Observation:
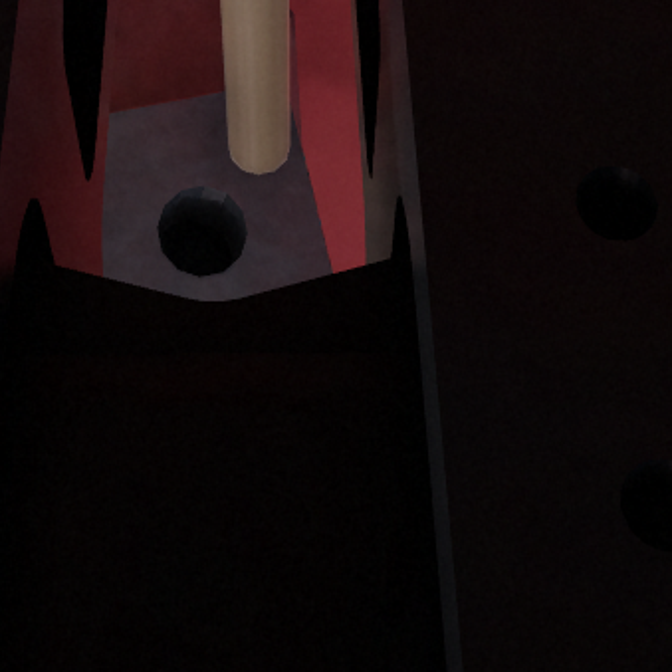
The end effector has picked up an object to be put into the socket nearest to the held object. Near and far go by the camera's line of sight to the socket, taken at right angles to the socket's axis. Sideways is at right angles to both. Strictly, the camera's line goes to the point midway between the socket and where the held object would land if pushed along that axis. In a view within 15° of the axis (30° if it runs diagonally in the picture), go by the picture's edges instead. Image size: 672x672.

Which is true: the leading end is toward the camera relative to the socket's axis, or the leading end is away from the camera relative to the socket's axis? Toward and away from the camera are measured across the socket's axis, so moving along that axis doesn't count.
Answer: away
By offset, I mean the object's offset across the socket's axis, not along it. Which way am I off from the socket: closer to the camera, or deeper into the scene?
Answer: Deeper into the scene.
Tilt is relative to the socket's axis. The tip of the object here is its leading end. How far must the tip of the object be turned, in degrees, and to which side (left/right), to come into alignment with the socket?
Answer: 11.1 degrees, left
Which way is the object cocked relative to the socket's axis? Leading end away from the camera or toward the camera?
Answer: toward
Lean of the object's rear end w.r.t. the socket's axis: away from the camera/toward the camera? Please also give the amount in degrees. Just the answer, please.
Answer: away, 9.8°
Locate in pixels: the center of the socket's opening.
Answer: (202, 230)
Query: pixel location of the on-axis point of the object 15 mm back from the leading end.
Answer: (257, 78)
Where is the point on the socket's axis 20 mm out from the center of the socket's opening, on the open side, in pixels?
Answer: (218, 185)
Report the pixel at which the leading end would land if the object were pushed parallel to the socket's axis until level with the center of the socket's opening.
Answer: (250, 169)
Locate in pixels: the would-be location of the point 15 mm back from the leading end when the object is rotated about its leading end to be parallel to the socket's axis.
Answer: (275, 108)
